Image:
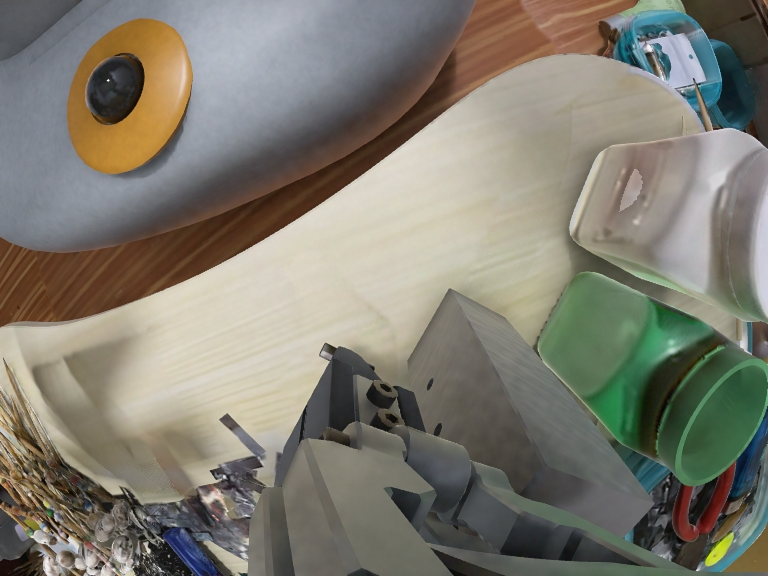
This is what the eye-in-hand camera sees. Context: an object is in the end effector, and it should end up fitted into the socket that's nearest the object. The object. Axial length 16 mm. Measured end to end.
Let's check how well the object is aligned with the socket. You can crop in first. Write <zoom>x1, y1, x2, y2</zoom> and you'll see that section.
<zoom>310, 290, 510, 490</zoom>
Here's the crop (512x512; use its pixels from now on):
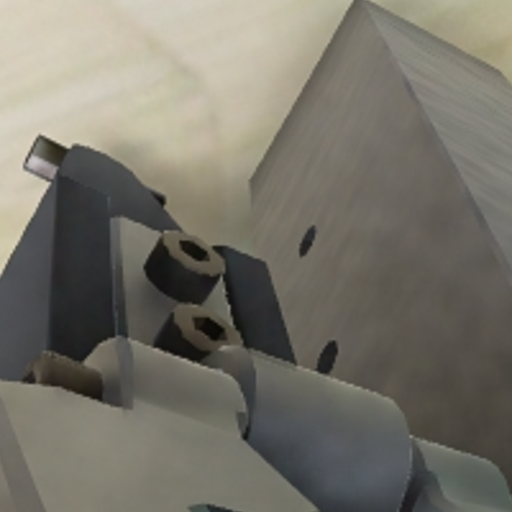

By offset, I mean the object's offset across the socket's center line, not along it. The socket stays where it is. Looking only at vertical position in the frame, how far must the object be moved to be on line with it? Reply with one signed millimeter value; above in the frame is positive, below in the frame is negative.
-7.5 mm

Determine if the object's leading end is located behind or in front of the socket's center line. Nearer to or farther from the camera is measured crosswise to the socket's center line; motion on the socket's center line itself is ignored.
behind

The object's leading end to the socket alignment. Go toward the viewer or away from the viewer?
toward

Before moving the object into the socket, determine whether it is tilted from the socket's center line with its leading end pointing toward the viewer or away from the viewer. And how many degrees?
away, 4°
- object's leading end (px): x=157, y=213
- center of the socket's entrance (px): x=326, y=360
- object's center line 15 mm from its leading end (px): x=42, y=157
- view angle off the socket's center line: 70°
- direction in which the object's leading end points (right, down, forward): [0.88, 0.46, 0.14]
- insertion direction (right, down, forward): [0.89, 0.45, 0.07]
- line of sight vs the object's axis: 78°
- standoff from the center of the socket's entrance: 25.3 mm
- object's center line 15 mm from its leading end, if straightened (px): x=42, y=156
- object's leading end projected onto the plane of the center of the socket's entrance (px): x=343, y=299
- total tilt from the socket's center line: 4°
